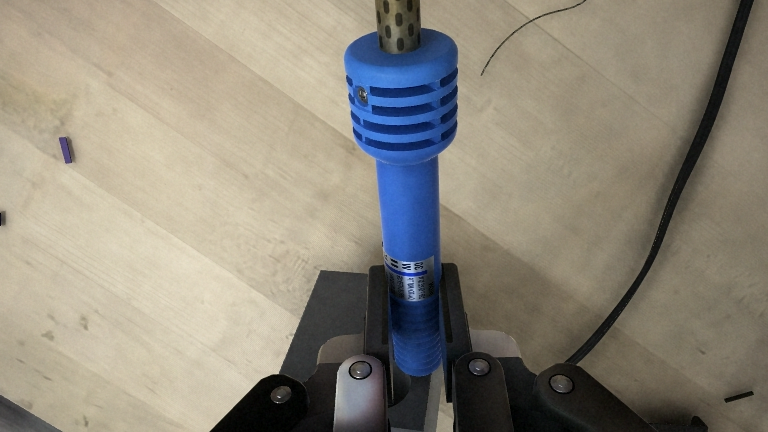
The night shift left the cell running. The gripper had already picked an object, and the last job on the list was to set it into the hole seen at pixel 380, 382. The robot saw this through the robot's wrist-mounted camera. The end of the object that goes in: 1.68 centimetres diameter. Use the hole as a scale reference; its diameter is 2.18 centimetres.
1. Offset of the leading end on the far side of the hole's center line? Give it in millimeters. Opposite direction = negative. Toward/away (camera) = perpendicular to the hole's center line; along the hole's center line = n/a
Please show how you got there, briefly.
Leading end at (418, 356), hole at (380, 382)
Gap along the axis ≈ 11.3 mm
Pushed straight in, it lands at (419, 376)
Its miss has a component of 2.3 px away from the camera
Scale that way ≈ 2.34 px/mm
Offset = 2.3 / 2.34 = 1.0 mm
Final answer: 1.0

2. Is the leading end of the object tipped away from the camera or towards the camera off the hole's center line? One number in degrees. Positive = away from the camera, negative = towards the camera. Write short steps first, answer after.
Leading end at (418, 356)
50 mm back along its center line: (412, 249)
If it were straight, that would be at (413, 246)
The difference has a component of 3.4 px towards the camera
At about 2.22 px/mm, that's 3.4 / 2.22 = 1.5 mm
Its rear end leans asin(1.5 / 50) = 2° that way, so its leading end points away from the camera
Final answer: 2

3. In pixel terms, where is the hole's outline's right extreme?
(410, 379)

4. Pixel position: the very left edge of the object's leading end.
(394, 358)

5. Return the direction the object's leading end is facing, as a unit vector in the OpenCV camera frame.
[0.08, 0.78, 0.62]

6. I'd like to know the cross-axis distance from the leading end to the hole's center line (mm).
14.2 mm
